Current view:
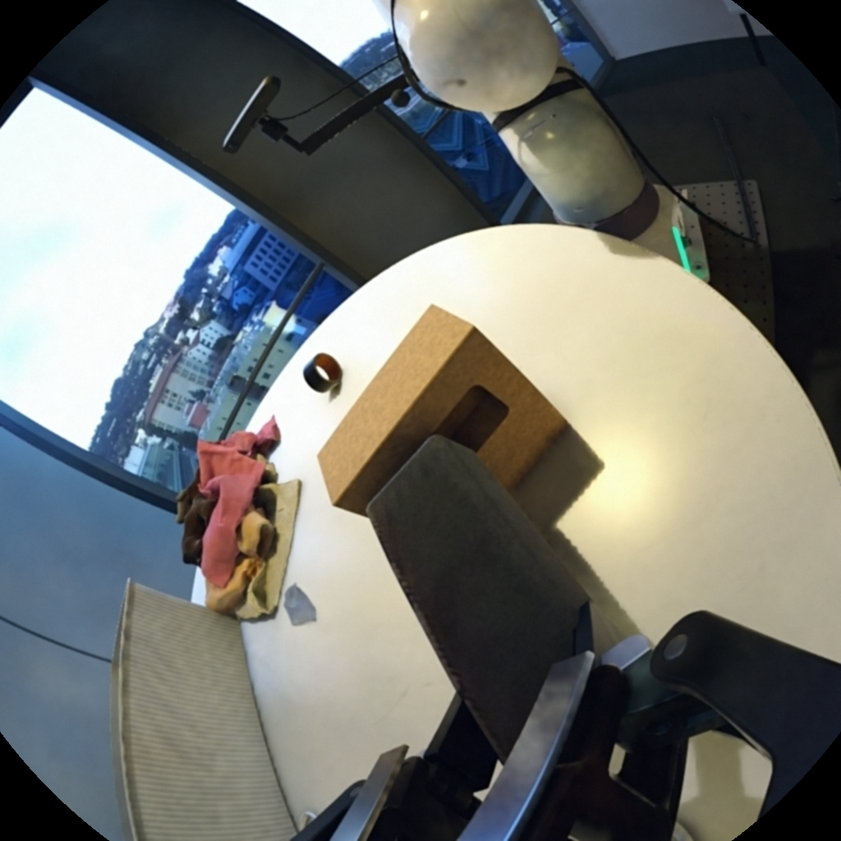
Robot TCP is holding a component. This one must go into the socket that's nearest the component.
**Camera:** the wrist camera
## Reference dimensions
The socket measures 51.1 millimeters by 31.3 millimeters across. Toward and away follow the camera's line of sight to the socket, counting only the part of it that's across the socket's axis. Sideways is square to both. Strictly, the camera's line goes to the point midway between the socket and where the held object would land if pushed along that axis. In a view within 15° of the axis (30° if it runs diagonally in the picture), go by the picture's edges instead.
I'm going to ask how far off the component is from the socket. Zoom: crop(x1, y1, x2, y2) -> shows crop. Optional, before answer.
crop(150, 290, 670, 810)
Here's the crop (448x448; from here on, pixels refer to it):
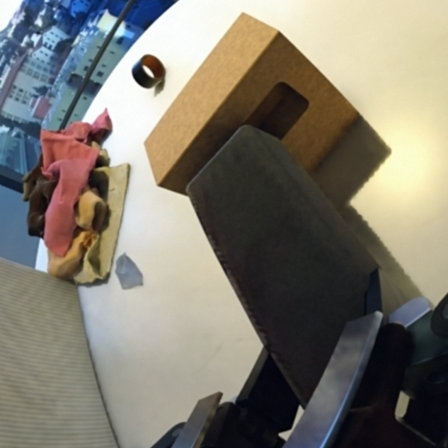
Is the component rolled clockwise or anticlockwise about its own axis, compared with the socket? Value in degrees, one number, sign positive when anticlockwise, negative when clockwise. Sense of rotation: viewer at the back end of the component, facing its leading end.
2
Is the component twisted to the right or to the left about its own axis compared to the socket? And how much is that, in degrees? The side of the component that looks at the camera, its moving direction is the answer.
2° left
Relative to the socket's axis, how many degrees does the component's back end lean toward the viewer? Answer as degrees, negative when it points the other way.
-7
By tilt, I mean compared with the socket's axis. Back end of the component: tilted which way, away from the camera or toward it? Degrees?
Away from the camera, 7°
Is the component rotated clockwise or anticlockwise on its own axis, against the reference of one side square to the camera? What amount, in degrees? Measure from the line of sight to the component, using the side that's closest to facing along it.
27° anticlockwise
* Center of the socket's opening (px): [268, 126]
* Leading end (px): [229, 162]
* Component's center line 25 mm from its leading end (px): [251, 198]
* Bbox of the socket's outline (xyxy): [220, 76, 311, 168]
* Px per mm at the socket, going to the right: 1.8
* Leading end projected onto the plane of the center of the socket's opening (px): [222, 150]
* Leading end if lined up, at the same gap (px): [277, 136]
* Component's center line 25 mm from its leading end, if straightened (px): [250, 194]
